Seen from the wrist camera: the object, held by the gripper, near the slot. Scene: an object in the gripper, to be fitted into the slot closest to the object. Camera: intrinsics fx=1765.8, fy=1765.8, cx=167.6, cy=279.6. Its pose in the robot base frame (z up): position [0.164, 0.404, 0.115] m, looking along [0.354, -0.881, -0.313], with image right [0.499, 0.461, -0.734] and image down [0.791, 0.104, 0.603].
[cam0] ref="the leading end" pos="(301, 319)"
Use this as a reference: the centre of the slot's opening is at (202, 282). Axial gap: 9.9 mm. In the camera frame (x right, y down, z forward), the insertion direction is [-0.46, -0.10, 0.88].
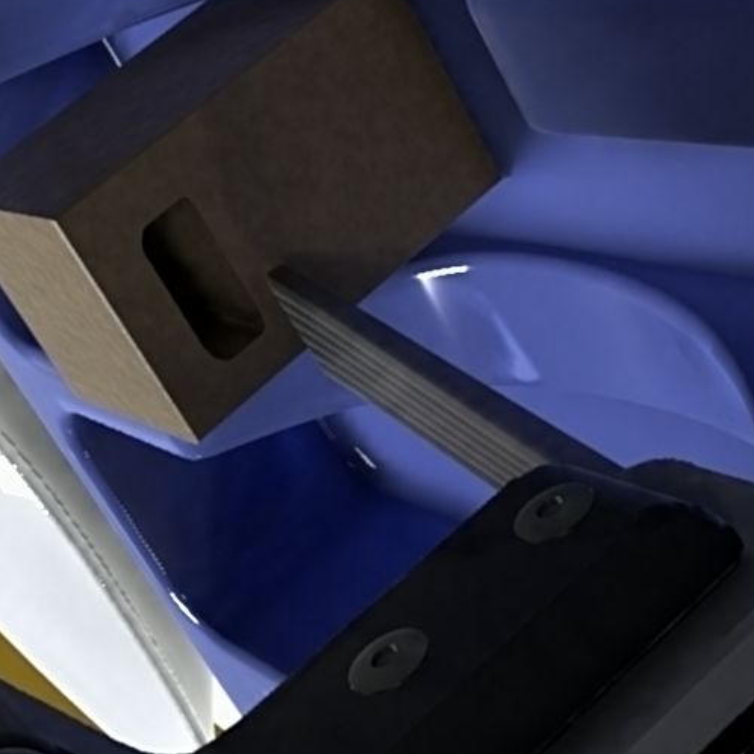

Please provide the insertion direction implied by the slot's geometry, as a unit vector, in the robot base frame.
[0.00, -1.00, 0.00]
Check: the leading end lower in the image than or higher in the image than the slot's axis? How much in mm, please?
lower, 1.6 mm
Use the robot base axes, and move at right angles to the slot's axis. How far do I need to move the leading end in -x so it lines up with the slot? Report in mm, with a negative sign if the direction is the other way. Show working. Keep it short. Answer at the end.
Move down in the image ≈ -1.6 mm, along [0.66, 0.00, 0.75]
Move away from the camera ≈ -8.6 mm, along [0.75, 0.00, -0.66]
x: -1.6 × 0.66 + -8.6 × 0.75 = -7.5 mm
=> 7.5
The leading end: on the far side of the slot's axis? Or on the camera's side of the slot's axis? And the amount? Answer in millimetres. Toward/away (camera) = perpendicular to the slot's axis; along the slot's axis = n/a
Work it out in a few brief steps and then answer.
Leading end at (301, 319), slot at (202, 282)
Gap along the axis ≈ 9.9 mm
Pushed straight in, it lands at (259, 309)
Its miss has a component of 60.9 px away from the camera
Scale that way ≈ 7.04 px/mm
Offset = 60.9 / 7.04 = 8.7 mm
=> far side, 8.7 mm
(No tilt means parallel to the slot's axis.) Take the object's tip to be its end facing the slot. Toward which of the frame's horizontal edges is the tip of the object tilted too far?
Toward the top edge
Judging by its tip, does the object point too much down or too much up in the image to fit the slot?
up
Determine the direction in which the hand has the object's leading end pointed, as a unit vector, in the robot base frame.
[0.08, -0.97, -0.23]
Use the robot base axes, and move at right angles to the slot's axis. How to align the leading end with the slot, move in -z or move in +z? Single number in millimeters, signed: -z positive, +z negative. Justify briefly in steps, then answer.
Move down in the image ≈ -1.6 mm, along [0.66, 0.00, 0.75]
Move away from the camera ≈ -8.6 mm, along [0.75, 0.00, -0.66]
z: -1.6 × 0.75 + -8.6 × -0.66 = 4.5 mm
=> -4.5
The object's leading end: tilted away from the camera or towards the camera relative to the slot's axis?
away
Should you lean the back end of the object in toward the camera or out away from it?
away
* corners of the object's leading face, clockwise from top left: (259, 274), (279, 261), (342, 362), (323, 376)
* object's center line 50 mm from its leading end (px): (470, 426)
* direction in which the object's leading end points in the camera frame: [-0.24, -0.18, 0.96]
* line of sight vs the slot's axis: 29°
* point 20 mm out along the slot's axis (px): (288, 301)
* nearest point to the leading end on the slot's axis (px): (243, 291)
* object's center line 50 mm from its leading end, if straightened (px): (582, 384)
